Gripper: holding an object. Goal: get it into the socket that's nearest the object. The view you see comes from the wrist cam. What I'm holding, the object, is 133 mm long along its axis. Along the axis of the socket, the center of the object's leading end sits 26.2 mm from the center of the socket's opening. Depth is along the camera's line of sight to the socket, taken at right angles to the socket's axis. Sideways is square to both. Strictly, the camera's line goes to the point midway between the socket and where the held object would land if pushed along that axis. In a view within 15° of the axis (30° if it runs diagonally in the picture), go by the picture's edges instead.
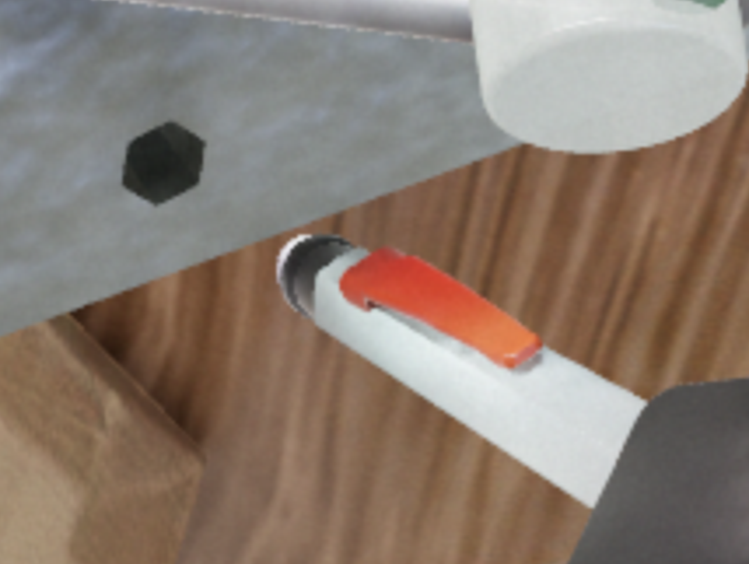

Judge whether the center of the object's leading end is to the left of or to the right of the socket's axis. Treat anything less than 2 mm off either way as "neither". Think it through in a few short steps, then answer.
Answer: Leading end at (306, 267), socket at (163, 163)
Gap along the axis ≈ 26.2 mm
Pushed straight in, it lands at (214, 146)
Its miss has a component of 50.9 px to the right
Scale that way ≈ 9.78 px/mm
Offset = 50.9 / 9.78 = 5.2 mm
Answer: Right
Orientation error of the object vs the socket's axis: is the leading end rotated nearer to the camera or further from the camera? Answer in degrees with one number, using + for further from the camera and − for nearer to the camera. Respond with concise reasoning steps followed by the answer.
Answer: If it were straight, the object would be seen about 37° from end-on
It's seen about 24° from end-on
Its tail end leans 37 - 24 = 13° nearer to the camera, so its leading end points further from the camera
Answer: 13
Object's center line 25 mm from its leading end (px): (414, 332)
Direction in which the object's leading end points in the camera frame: [-0.40, -0.07, 0.91]
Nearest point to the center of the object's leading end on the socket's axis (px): (251, 287)
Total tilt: 16°
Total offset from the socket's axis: 5.6 mm
